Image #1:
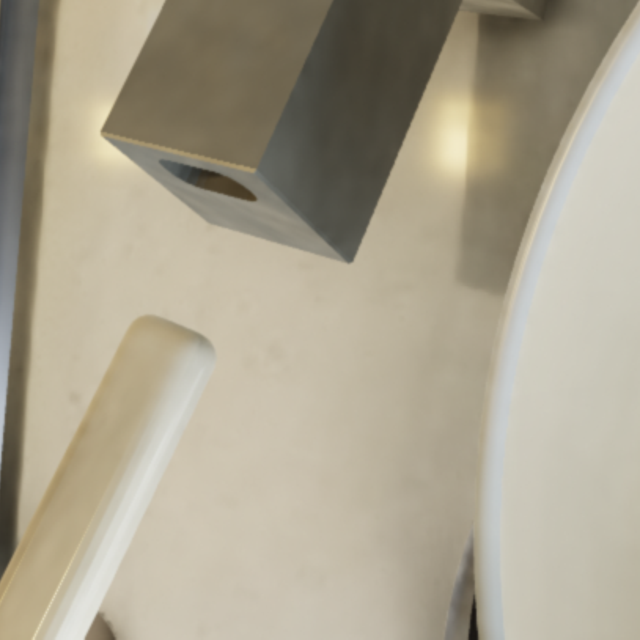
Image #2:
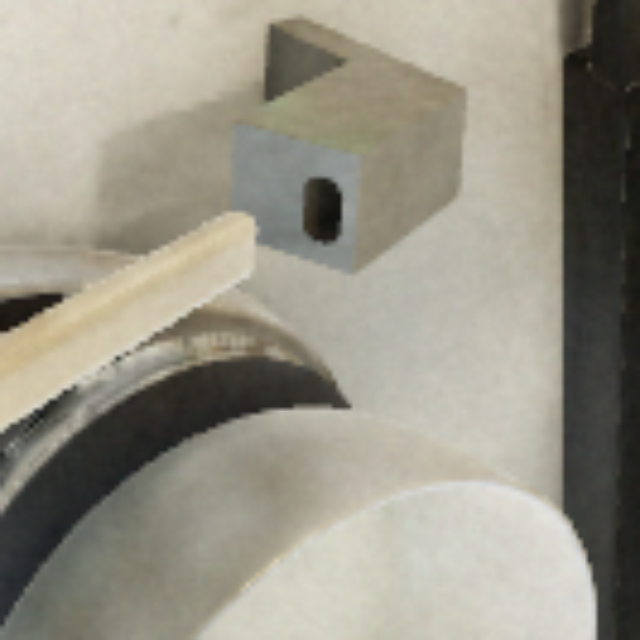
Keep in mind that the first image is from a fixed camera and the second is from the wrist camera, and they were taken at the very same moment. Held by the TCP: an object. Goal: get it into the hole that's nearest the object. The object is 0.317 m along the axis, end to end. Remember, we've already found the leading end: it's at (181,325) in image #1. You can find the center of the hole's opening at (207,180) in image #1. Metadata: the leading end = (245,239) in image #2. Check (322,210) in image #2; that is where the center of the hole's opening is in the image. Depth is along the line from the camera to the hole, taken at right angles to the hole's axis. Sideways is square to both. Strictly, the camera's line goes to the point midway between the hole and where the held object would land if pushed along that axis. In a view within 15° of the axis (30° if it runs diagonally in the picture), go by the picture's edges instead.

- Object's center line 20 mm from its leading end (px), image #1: (122,450)
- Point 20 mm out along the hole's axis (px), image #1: (151,301)
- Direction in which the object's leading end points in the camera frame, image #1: [0.42, -0.88, 0.20]
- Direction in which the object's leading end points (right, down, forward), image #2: [0.56, -0.18, 0.81]
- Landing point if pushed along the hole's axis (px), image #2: (295,208)
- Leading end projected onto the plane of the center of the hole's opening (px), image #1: (237,202)

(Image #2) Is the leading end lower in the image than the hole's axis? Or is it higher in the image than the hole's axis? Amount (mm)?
3.7 mm higher

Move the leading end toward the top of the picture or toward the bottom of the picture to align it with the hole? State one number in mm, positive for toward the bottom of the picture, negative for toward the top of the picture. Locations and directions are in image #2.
3.7

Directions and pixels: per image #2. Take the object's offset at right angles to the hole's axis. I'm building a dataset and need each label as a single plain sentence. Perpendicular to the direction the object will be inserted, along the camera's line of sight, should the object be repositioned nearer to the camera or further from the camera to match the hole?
It should be repositioned nearer to the camera.
